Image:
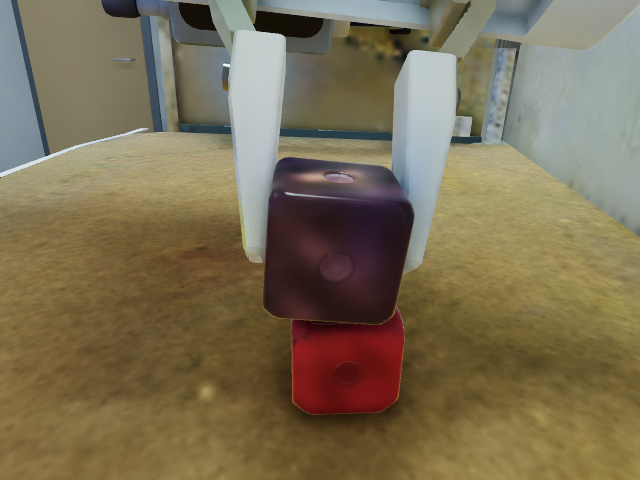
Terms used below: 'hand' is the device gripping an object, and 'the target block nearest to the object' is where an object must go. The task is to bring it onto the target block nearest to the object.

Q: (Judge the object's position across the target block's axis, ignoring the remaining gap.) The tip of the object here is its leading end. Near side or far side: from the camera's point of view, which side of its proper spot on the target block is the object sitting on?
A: Near side
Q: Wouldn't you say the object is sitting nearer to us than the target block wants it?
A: Yes
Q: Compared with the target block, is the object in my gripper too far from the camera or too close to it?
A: It's too close to the camera.
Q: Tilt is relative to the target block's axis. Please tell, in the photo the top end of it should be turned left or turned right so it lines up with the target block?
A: left
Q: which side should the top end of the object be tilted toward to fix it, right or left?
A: left
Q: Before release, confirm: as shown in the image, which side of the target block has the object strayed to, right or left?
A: Left
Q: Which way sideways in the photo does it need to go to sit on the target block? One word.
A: right
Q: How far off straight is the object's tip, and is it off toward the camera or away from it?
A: 3°, away from the camera
